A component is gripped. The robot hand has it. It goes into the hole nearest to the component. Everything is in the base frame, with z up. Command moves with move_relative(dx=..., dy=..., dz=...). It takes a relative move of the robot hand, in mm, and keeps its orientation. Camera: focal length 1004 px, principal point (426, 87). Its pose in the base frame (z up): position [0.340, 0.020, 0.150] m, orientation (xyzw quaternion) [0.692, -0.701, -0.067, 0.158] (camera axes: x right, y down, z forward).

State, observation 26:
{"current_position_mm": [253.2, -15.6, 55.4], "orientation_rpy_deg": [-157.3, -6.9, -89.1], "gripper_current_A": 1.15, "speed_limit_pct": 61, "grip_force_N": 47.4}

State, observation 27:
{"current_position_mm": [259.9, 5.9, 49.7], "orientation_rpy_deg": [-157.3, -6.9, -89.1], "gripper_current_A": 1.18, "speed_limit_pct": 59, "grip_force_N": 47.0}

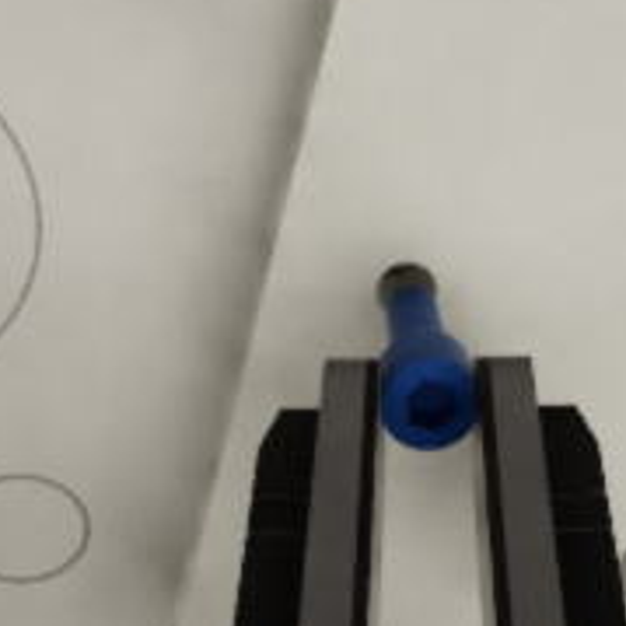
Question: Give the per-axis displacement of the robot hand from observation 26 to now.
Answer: [6.7, 21.5, -5.7]
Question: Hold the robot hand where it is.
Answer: move_relative(dx=0.0, dy=0.0, dz=0.0)
